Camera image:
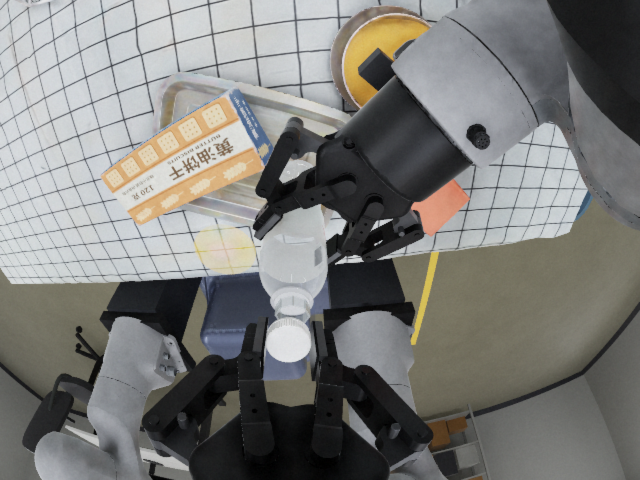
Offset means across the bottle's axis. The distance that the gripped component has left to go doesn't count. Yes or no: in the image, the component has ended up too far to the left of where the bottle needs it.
Yes
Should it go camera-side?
Yes.
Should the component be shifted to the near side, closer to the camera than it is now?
Yes
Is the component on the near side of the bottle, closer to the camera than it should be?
No
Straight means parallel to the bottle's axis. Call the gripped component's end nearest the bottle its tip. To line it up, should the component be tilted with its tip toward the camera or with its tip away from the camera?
Tilt it 24° with its tip toward the camera.
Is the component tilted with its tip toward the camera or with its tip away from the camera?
It's tilted 24° with its tip away from the camera.
